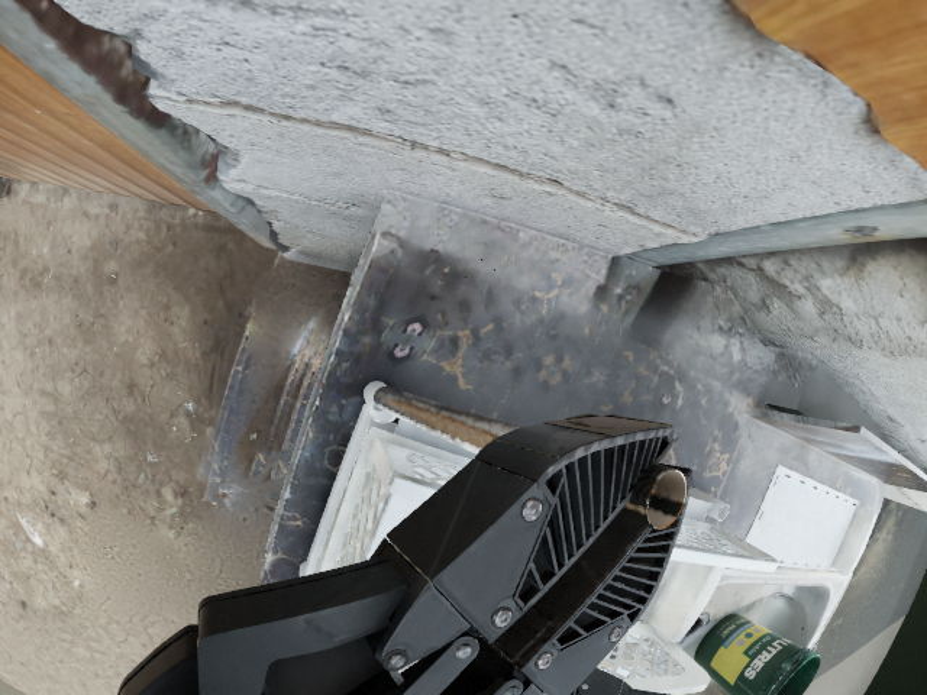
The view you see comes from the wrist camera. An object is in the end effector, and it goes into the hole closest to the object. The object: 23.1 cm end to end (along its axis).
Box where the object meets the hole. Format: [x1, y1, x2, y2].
[290, 310, 440, 460]
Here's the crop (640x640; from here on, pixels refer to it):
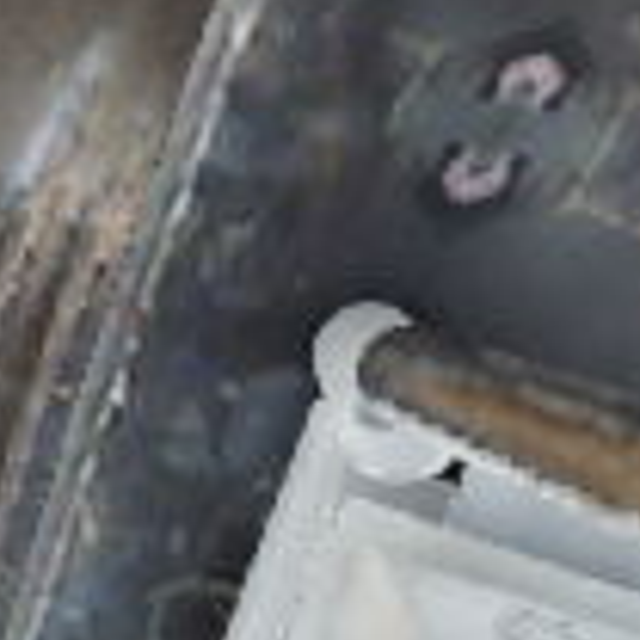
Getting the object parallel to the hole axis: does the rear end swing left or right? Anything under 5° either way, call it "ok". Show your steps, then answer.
Leading end at (403, 374)
50 mm back along its center line: (510, 417)
If it were straight, that would be at (448, 453)
The difference has a component of 64.2 px right
At about 7.38 px/mm, that's 64.2 / 7.38 = 8.7 mm
Its rear end leans asin(8.7 / 50) = 10° that way, so its leading end points left
=> Left
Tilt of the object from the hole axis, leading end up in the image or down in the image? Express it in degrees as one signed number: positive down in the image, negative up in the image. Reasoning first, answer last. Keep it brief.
Leading end at (403, 374)
50 mm back along its center line: (510, 417)
If it were straight, that would be at (448, 453)
The difference has a component of 31.1 px up in the image
At about 7.23 px/mm, that's 31.1 / 7.23 = 4.3 mm
Its rear end leans asin(4.3 / 50) = 5° that way, so its leading end points down in the image
=> 5
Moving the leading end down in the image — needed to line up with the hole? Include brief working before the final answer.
Leading end at (403, 374), hole at (401, 422)
Gap along the axis ≈ 3.4 mm
Pushed straight in, it lands at (401, 370)
Its miss has a component of 52.5 px up in the image
Scale that way ≈ 6.1 px/mm
Offset = 52.5 / 6.1 = 8.6 mm
=> Yes
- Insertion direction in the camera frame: [-0.28, -0.11, 0.95]
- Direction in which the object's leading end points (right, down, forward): [-0.44, -0.01, 0.90]
